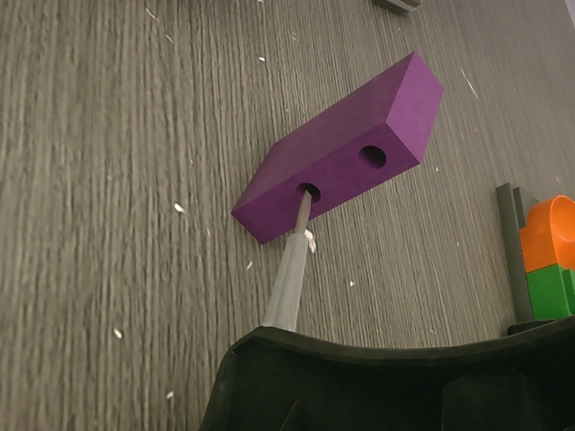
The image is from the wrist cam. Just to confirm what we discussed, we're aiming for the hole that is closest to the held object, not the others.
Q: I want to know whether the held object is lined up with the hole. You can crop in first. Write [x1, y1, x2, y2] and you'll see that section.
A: [250, 160, 350, 260]
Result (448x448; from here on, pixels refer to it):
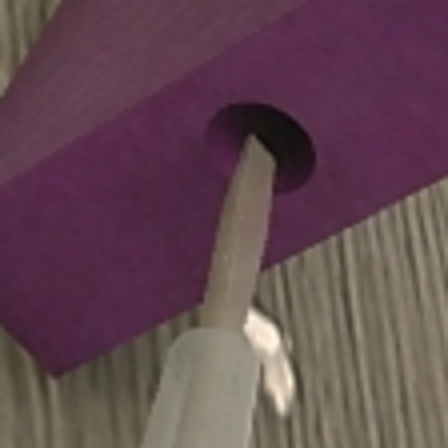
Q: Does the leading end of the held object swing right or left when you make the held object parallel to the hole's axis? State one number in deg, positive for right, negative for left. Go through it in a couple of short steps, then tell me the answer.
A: Leading end at (260,149)
20 mm back along its center line: (221,328)
If it were straight, that would be at (171,327)
The difference has a component of 45.5 px right
At about 14.85 px/mm, that's 45.5 / 14.85 = 3.1 mm
Its rear end leans asin(3.1 / 20) = 9° that way, so its leading end points left
Answer: 9
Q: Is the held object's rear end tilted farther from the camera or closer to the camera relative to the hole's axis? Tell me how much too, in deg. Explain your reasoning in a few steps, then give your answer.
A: If it were straight, the held object would be seen about 42° from end-on
It's seen about 38° from end-on
Its rear end leans 42 - 38 = 4° closer to the camera, so its leading end points farther from the camera
Answer: 4 degrees closer
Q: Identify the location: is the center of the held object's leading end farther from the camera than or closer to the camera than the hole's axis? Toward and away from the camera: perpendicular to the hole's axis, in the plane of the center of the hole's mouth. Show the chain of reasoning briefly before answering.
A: Leading end at (260,149), hole at (260,149)
Gap along the axis ≈ 2.1 mm
Pushed straight in, it lands at (269,131)
Its miss has a component of 19.8 px closer to the camera
Scale that way ≈ 10.12 px/mm
Offset = 19.8 / 10.12 = 2.0 mm
Answer: closer
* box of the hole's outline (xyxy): [205, 102, 316, 194]
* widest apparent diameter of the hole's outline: 116 px
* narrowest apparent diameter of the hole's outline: 85 px
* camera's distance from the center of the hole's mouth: 20.5 cm
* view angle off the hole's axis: 42 degrees
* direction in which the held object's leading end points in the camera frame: [0.16, -0.63, 0.76]
